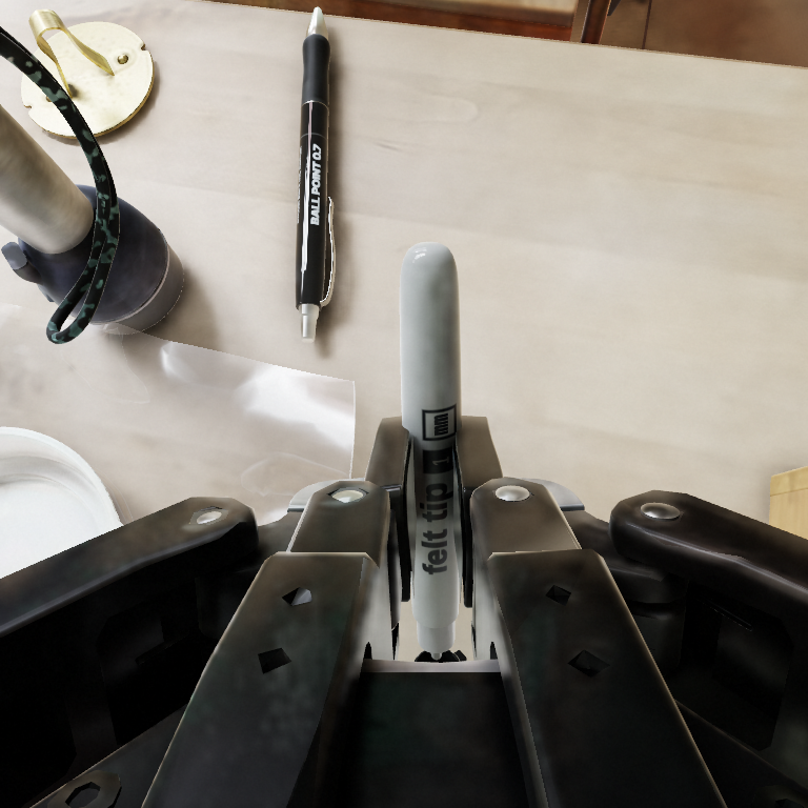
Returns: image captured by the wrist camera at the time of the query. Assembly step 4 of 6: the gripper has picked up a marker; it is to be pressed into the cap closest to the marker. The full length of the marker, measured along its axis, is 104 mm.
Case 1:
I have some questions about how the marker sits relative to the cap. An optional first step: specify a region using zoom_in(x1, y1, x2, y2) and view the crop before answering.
zoom_in(360, 560, 510, 710)
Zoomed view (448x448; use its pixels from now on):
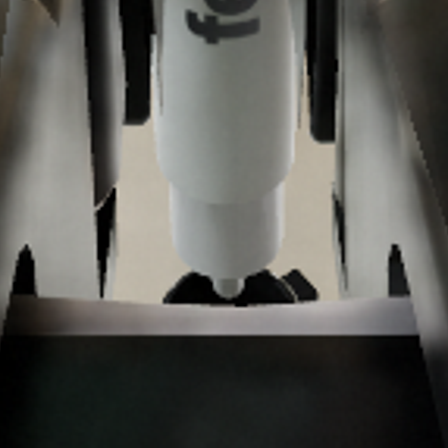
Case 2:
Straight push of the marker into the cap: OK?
Yes. It's lined up and straight, so guide it straight in.
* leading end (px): (228, 291)
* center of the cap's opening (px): (230, 317)
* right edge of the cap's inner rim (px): (295, 317)
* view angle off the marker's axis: 38°
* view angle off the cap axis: 38°
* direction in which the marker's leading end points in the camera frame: [0.04, 0.87, 0.49]
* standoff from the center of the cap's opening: 3.2 mm
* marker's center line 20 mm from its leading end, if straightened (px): (226, 121)
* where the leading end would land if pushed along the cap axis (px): (228, 317)
